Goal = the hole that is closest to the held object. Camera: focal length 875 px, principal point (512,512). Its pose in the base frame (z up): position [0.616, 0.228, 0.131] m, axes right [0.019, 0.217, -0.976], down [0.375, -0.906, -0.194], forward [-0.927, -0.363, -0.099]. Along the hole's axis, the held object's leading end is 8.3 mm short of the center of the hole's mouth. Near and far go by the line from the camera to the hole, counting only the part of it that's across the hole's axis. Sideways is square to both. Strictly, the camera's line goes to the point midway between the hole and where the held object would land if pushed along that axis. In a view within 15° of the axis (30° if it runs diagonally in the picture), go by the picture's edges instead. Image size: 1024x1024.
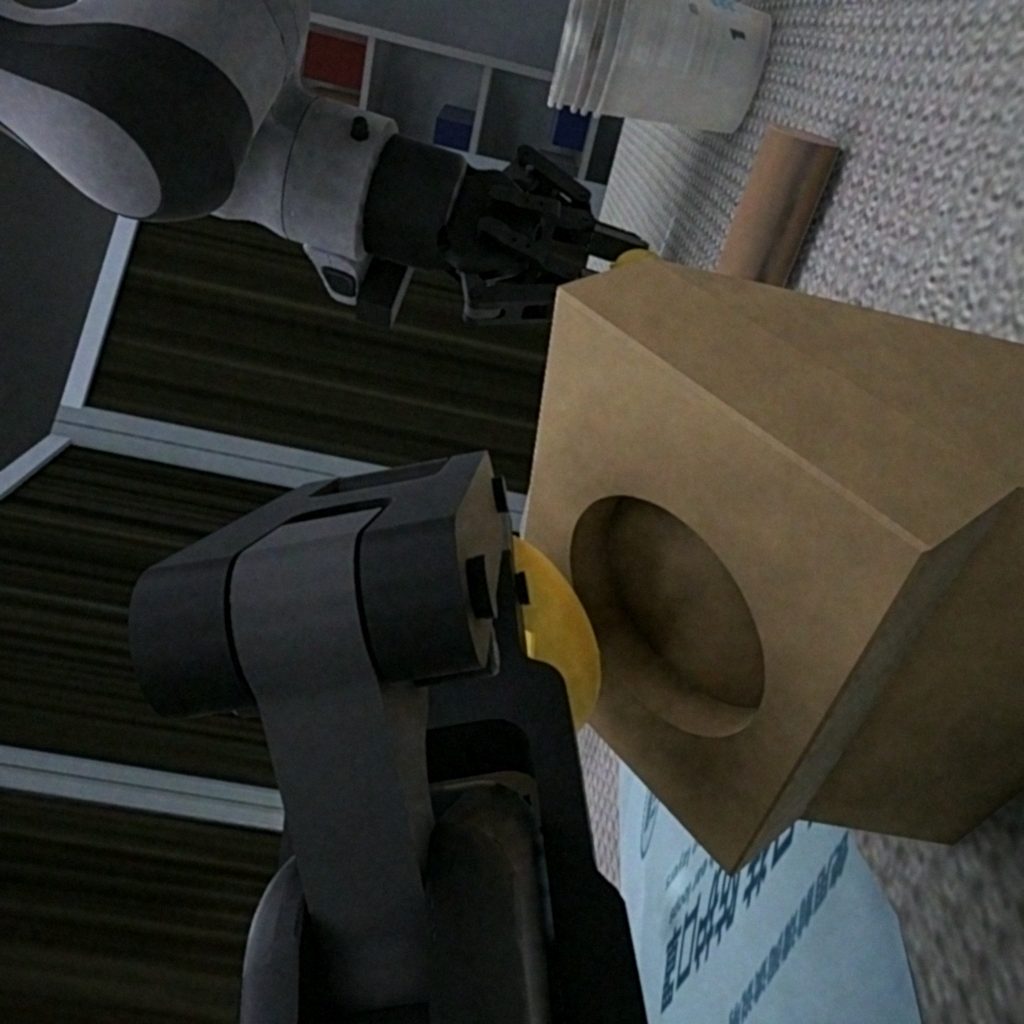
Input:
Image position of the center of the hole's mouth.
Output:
(657,617)

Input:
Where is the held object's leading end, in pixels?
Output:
(543,617)

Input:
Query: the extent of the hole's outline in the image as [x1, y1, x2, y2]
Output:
[569, 494, 764, 737]

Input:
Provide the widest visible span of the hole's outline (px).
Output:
270

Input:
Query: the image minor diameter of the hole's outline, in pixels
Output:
151

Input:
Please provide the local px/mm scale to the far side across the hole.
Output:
3.1

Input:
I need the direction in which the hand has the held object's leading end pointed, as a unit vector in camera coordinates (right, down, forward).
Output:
[0.79, -0.38, 0.48]

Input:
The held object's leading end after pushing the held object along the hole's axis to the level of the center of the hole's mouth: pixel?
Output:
(574,599)

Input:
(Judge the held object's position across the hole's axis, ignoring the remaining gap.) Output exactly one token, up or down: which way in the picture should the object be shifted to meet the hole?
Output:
down

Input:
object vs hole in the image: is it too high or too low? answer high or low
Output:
high

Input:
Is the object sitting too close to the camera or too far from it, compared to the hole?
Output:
Too far

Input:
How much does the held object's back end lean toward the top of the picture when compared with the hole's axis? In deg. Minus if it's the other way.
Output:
0

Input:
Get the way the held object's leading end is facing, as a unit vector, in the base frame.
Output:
[-0.58, 0.34, -0.74]

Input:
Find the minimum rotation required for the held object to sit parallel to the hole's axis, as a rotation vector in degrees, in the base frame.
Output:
[-1, 0, 1]

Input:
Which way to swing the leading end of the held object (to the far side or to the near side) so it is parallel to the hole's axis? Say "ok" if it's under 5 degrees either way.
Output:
ok
